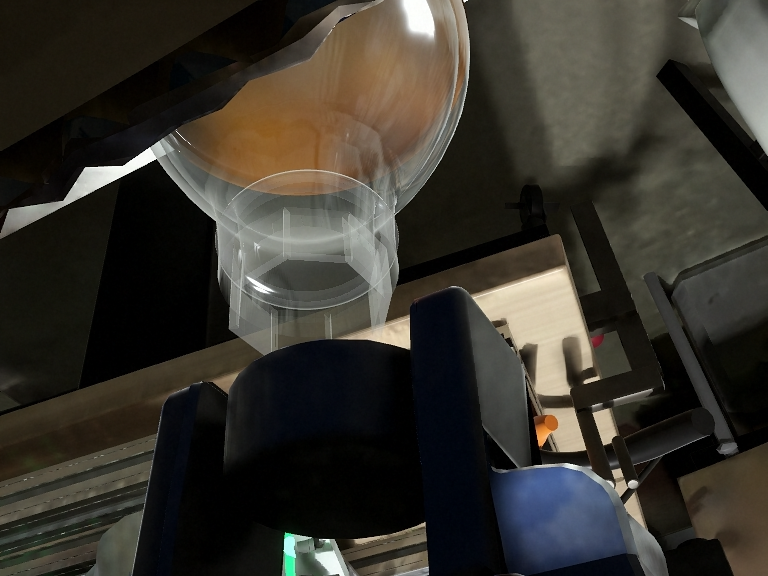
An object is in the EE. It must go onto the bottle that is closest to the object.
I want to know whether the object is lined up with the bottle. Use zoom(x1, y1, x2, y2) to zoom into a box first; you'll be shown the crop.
zoom(90, 146, 520, 576)
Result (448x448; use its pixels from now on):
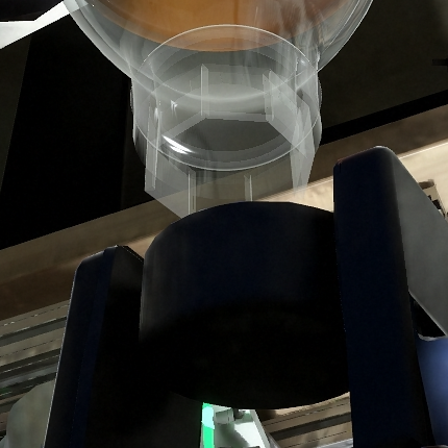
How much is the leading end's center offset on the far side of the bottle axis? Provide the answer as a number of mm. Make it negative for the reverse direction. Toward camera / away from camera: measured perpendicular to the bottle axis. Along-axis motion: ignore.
-0.6
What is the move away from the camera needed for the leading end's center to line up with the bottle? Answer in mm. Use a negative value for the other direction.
+0.6
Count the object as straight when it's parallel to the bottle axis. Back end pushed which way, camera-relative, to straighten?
Toward the camera.
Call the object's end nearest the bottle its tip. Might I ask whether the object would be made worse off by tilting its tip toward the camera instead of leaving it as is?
Yes
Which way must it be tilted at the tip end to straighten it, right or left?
left
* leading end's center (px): (263, 267)
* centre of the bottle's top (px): (228, 172)
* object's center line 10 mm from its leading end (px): (263, 339)
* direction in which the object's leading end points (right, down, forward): [-0.03, -0.78, 0.62]
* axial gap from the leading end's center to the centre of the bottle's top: 17.4 mm
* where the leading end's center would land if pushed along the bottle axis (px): (255, 168)
